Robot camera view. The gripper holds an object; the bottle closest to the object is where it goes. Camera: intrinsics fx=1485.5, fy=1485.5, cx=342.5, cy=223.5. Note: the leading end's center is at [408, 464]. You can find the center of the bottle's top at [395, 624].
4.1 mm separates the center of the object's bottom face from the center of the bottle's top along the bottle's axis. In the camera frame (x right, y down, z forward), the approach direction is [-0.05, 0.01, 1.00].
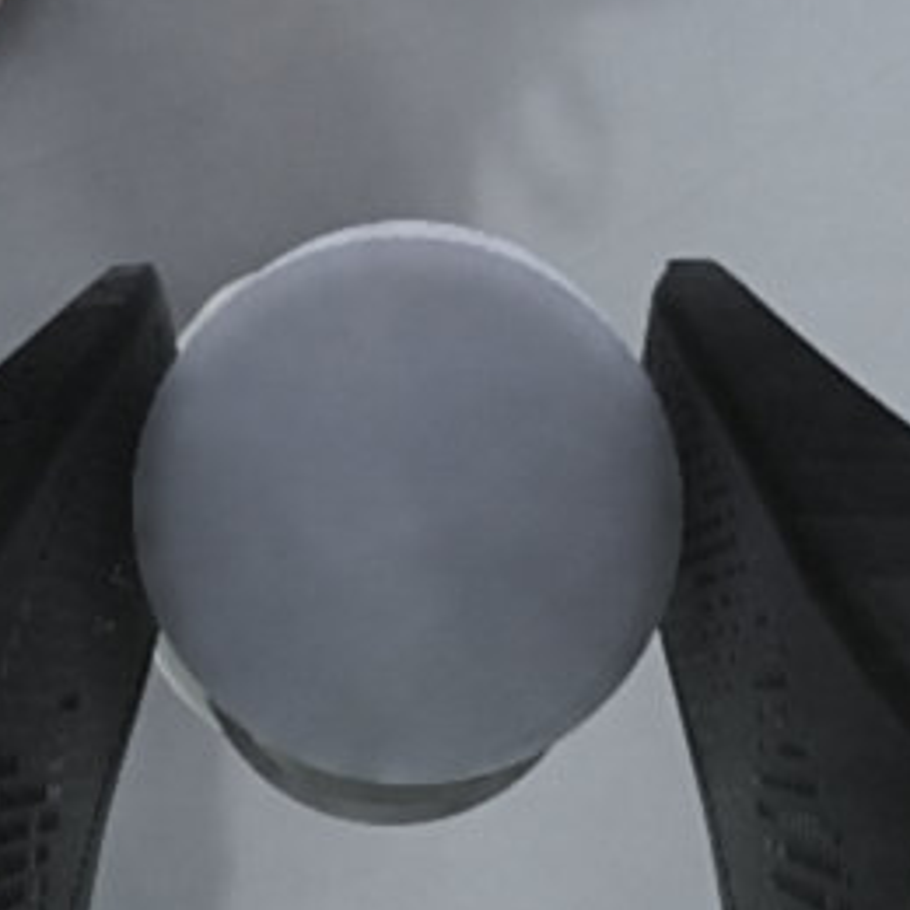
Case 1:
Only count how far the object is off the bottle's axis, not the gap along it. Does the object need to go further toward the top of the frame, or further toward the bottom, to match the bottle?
Further toward the bottom
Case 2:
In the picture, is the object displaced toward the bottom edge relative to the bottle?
No
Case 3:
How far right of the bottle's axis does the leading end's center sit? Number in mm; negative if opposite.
0.7
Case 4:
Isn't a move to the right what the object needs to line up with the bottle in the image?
No
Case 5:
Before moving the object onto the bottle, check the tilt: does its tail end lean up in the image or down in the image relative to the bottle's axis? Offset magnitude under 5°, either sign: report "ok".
ok
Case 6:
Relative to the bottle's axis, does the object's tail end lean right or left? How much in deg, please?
6° left
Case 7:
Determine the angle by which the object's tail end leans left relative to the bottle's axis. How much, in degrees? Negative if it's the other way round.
6
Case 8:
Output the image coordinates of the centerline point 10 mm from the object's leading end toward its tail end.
[406, 491]
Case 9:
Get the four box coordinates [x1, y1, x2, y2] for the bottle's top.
[192, 421, 596, 828]
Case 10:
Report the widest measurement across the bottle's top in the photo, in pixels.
407
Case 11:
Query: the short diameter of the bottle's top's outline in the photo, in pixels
399
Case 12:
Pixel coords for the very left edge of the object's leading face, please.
[167, 460]
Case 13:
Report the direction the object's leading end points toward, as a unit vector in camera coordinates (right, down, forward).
[0.06, -0.04, 1.00]
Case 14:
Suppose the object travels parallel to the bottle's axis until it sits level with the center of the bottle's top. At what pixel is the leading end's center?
[404, 456]
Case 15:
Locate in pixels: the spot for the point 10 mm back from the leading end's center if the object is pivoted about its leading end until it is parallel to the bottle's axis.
[421, 485]
